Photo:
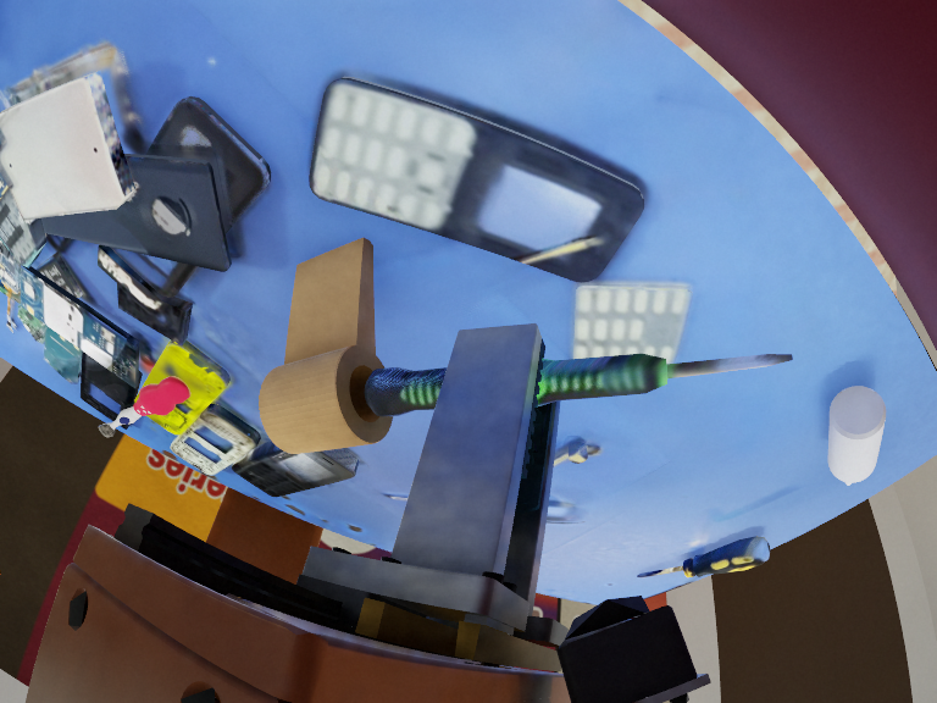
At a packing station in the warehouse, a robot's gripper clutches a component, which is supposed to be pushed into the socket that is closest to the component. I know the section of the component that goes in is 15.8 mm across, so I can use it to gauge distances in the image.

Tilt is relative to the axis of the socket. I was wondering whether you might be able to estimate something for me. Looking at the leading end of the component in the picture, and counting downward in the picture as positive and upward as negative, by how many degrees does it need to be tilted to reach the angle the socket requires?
+7°
